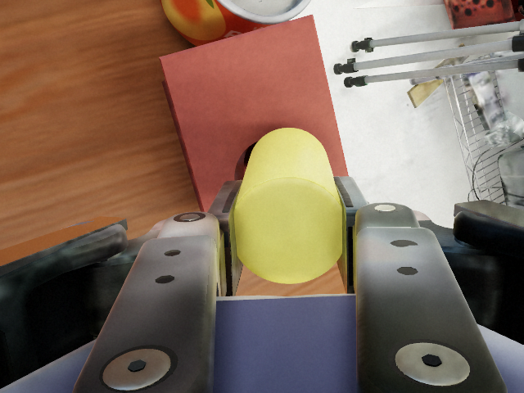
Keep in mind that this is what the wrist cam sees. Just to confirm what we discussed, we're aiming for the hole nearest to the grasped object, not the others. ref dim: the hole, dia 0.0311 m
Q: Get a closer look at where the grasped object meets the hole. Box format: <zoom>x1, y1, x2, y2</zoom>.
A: <zoom>170, 50, 400, 280</zoom>
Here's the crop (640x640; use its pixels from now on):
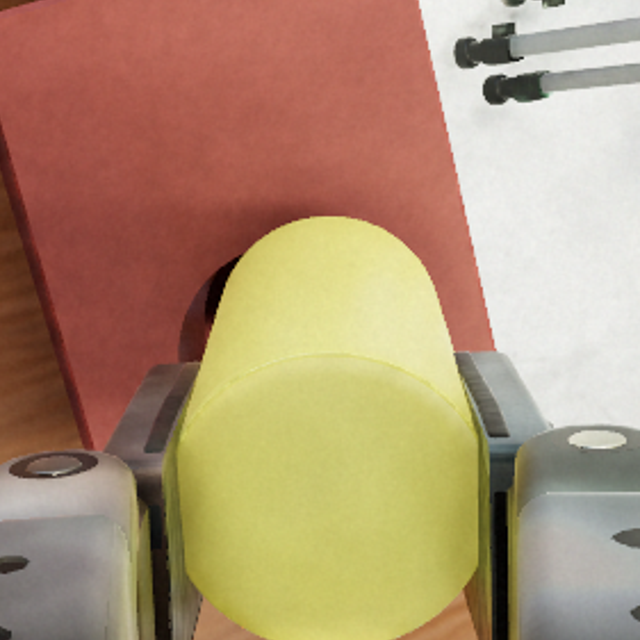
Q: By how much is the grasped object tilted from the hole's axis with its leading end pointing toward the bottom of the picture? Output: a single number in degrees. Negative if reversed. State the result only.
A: -8
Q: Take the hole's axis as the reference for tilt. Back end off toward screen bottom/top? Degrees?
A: Toward screen bottom, 8°
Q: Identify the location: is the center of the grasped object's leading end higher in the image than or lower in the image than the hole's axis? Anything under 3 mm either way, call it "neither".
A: Higher
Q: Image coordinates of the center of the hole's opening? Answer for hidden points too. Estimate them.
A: (290, 356)
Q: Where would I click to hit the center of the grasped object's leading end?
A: (328, 325)
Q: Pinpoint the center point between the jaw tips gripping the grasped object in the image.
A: (330, 457)
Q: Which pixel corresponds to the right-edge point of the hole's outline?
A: (403, 358)
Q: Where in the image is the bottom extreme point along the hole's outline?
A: (289, 466)
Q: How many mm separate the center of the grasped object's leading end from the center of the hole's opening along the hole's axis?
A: Hard to tell from nearly end-on: roughly 0 to 16 mm. A side view would settle it.
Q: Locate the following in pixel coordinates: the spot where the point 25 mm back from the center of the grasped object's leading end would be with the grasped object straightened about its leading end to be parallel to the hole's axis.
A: (327, 356)
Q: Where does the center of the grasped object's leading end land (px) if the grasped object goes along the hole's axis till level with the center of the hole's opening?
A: (328, 320)
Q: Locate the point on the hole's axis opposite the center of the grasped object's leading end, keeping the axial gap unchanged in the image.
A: (289, 361)
